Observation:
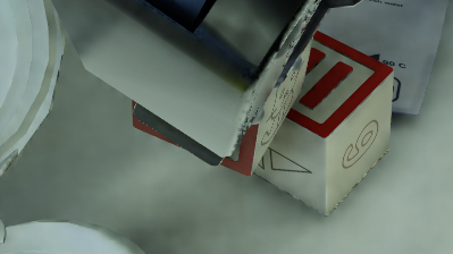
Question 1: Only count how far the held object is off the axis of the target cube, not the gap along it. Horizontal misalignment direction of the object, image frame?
left
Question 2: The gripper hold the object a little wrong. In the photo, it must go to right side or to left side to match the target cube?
Right side
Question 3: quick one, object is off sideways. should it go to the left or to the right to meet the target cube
to the right
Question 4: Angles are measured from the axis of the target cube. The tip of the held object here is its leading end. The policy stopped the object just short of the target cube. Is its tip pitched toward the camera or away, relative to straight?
Its tip is pitched away from the camera.
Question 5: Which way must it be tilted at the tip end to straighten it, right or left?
right
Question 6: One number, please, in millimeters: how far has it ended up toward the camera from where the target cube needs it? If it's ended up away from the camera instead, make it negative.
+11 mm
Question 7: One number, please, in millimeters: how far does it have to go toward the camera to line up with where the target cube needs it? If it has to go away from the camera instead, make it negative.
-11 mm
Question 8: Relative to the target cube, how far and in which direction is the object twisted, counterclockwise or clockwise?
It's twisted 15° counterclockwise.
